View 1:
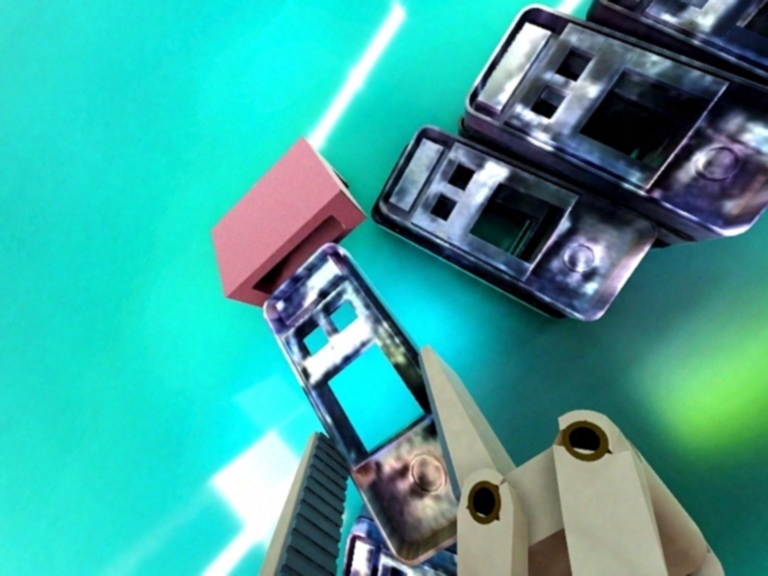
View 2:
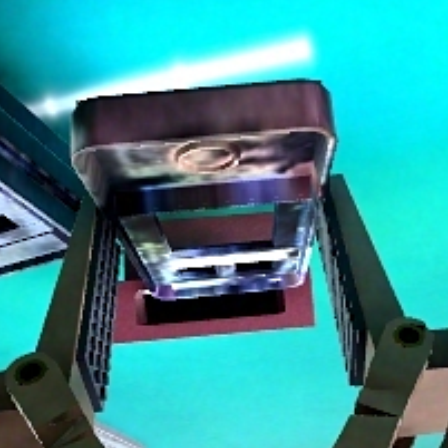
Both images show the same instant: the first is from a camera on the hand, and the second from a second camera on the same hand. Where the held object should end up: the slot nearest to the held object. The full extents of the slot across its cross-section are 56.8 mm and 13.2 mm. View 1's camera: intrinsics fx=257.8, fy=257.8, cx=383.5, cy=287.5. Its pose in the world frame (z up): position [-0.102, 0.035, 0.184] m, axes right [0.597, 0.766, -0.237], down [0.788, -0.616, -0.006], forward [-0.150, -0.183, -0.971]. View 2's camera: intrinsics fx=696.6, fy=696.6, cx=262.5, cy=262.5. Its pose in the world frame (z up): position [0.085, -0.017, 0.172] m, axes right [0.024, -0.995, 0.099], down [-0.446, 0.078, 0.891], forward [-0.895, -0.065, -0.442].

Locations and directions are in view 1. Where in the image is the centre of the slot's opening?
(298, 257)
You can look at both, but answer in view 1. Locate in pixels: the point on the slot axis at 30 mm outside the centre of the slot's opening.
(318, 302)
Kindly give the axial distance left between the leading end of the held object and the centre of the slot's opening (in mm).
1.9
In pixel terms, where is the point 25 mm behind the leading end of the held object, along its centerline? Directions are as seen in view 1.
(324, 311)
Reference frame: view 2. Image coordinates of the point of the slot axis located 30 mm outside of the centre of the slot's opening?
(209, 300)
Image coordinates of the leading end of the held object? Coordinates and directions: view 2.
(228, 278)
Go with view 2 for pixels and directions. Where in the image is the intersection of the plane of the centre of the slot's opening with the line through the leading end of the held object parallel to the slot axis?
(228, 279)
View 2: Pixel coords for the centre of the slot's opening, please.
(210, 302)
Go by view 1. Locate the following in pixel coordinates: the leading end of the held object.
(301, 275)
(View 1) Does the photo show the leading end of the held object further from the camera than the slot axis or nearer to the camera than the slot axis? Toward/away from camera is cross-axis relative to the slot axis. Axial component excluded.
further
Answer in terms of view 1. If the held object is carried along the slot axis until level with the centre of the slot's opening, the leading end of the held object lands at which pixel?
(300, 272)
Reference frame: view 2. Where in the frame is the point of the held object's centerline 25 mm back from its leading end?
(225, 259)
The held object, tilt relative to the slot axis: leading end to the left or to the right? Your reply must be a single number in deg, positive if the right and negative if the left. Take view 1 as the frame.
-8
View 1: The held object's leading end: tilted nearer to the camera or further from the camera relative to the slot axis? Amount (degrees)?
10° nearer
